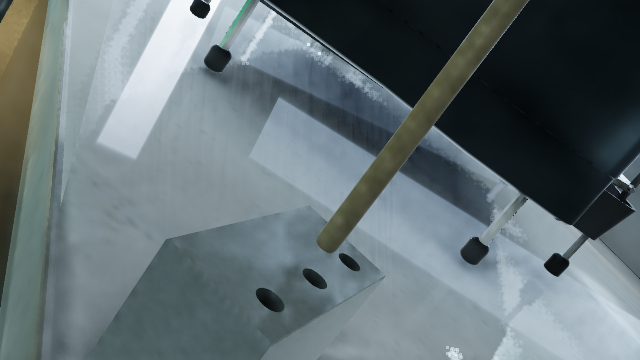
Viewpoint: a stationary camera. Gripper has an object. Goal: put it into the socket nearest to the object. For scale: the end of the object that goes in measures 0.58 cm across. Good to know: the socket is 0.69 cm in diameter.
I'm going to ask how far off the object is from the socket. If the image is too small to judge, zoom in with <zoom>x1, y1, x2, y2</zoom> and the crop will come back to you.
<zoom>230, 160, 380, 310</zoom>
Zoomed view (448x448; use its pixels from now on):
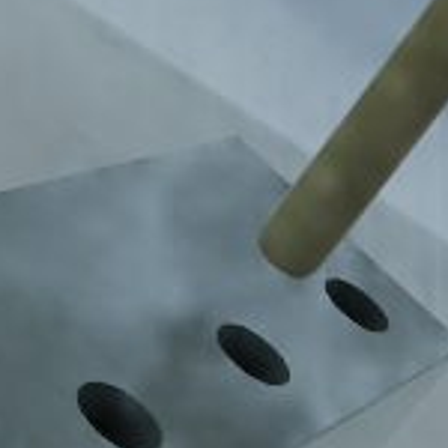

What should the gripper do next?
Move the object 3 mm to the right and 4 mm toward the viewer. Then guide it straight in.
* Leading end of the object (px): [280, 261]
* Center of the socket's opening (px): [253, 354]
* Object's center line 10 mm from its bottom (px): [352, 167]
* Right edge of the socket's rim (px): [288, 382]
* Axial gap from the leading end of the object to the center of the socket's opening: 6 mm
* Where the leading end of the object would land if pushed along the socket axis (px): [239, 314]
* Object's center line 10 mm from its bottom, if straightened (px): [352, 168]
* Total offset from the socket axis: 5 mm
